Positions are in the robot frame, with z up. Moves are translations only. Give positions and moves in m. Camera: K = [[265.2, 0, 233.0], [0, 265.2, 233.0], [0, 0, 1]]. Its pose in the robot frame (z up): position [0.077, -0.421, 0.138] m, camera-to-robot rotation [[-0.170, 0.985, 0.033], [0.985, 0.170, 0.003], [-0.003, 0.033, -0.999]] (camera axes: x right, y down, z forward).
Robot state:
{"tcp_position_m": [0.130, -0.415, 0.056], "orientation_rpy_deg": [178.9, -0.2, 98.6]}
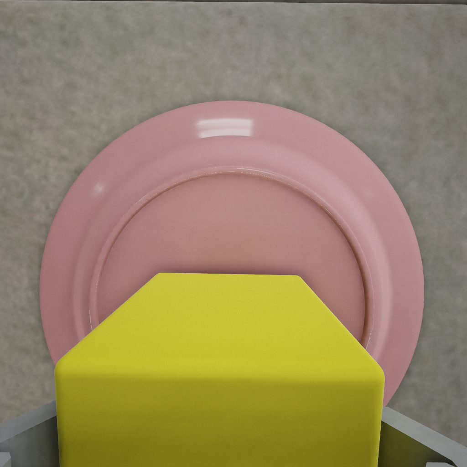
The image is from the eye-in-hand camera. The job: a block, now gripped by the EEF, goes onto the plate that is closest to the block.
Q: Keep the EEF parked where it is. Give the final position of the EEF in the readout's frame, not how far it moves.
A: [0.130, -0.415, 0.056]
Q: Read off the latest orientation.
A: [178.9, -0.2, 98.6]
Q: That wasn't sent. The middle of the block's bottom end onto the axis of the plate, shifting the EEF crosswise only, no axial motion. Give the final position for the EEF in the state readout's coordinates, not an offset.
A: [0.117, -0.415, 0.056]
